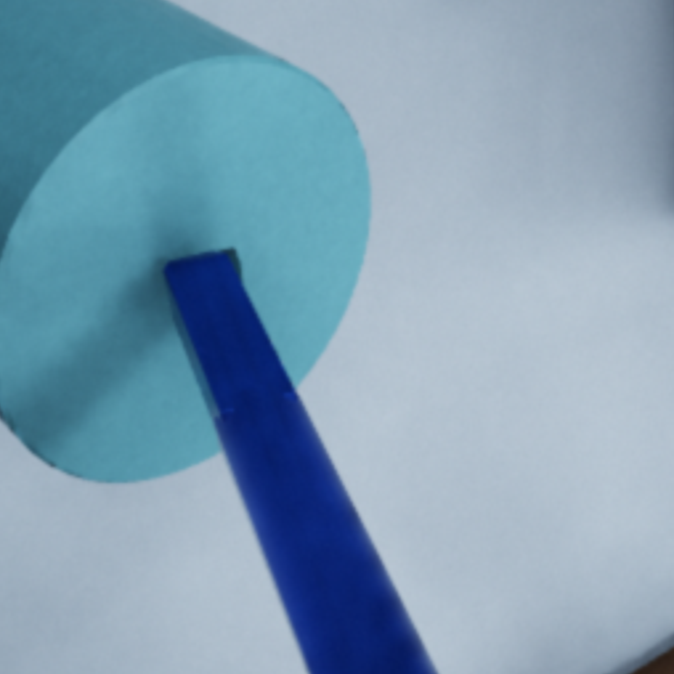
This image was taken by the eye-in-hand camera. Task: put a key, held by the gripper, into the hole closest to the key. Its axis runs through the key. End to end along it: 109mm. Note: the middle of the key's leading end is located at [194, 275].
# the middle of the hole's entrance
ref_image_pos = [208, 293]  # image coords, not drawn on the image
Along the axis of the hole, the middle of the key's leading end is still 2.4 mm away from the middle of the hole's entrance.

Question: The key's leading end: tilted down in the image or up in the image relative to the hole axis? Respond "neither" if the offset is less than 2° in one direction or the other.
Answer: Up

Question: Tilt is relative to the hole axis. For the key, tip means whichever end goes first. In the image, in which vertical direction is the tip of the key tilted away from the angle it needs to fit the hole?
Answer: Up

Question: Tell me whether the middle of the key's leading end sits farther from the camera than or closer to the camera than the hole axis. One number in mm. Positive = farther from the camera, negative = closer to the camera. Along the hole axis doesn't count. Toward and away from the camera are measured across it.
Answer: -7

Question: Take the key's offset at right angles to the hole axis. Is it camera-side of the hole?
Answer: Yes.

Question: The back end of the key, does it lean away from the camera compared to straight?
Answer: No

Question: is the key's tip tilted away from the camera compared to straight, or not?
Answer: yes
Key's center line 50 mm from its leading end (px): [328, 578]
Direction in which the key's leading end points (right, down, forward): [-0.35, -0.64, 0.68]
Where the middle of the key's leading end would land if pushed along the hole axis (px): [183, 267]
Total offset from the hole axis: 7 mm
